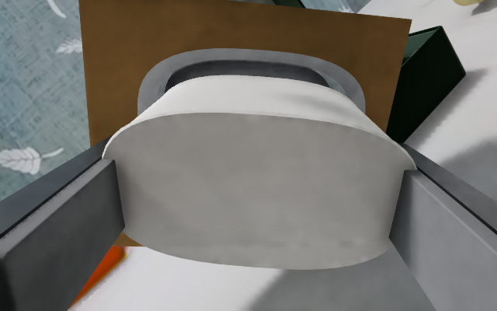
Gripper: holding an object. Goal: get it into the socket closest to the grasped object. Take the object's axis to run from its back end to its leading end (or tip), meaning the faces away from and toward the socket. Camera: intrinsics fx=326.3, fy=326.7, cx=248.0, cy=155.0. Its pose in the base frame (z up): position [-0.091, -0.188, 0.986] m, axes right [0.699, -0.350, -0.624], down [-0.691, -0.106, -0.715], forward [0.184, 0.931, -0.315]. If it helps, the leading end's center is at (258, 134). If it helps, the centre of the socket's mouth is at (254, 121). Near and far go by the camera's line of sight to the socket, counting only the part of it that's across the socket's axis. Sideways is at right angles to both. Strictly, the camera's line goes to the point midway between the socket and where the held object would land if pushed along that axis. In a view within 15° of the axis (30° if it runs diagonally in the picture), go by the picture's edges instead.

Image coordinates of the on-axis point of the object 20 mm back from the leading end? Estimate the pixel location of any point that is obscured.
(258, 157)
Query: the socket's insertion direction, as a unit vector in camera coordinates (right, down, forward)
[-0.08, -0.34, 0.94]
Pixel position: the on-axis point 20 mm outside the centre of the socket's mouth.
(260, 135)
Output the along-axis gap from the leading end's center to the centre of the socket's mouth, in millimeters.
17.0 mm
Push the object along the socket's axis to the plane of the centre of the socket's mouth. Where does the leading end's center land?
(253, 122)
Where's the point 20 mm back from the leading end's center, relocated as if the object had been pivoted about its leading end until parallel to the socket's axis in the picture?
(266, 154)
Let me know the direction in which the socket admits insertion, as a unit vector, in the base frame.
[0.35, 0.94, 0.00]
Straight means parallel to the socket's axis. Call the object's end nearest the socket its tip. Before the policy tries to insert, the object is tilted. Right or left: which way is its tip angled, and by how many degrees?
Right, 7 degrees
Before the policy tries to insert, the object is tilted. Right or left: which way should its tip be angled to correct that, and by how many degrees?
Left, 7 degrees
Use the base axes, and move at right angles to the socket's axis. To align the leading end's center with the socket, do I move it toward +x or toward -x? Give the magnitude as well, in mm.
+x, 0.4 mm
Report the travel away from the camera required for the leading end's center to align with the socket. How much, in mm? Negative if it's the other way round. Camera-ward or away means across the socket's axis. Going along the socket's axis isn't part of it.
-0.4
